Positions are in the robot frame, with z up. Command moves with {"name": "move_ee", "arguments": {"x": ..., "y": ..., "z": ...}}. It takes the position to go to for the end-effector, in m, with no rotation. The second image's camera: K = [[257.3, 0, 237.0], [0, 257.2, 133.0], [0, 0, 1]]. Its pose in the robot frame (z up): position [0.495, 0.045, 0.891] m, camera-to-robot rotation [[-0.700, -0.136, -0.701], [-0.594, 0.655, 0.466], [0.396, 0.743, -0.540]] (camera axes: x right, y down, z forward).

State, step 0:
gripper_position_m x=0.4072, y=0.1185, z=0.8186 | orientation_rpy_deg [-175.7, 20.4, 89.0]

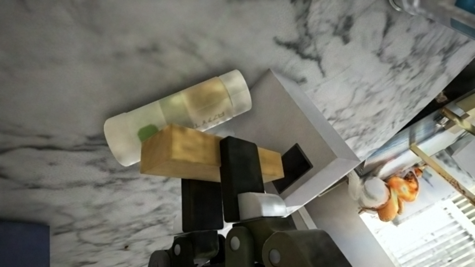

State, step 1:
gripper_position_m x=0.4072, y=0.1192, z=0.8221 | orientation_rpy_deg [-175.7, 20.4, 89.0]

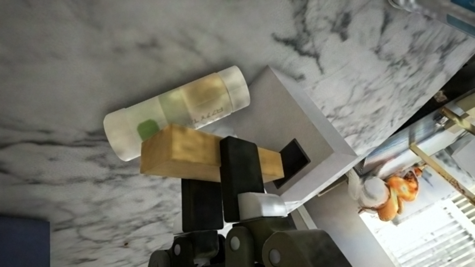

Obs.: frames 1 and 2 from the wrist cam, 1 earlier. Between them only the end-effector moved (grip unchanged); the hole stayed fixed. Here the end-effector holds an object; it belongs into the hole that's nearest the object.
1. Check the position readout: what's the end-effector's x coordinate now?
0.4072
